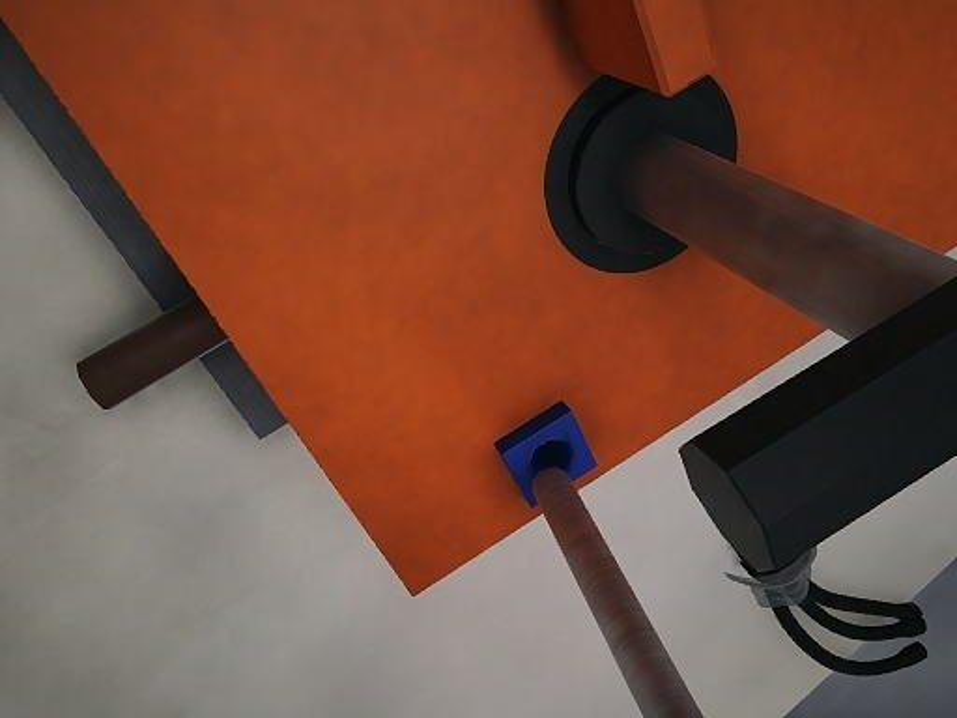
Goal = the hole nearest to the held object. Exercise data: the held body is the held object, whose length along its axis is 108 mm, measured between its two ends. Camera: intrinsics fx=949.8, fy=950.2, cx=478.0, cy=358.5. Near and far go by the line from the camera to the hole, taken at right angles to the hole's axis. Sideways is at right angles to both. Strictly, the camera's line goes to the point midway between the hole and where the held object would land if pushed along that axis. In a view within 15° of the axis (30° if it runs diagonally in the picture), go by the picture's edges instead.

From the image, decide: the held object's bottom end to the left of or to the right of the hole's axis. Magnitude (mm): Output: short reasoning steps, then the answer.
Leading end at [546, 475], hole at [551, 460]
Gap along the axis ≈ 3.2 mm
Pushed straight in, it lands at [539, 467]
Its miss has a component of 13.4 px to the left
Scale that way ≈ 4.81 px/mm
Offset = 13.4 / 4.81 = 2.8 mm
Final answer: 2.8 mm left
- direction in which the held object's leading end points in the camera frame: [-0.24, -0.47, 0.85]
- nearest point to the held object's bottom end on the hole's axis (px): [558, 469]
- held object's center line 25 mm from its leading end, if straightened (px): [604, 547]
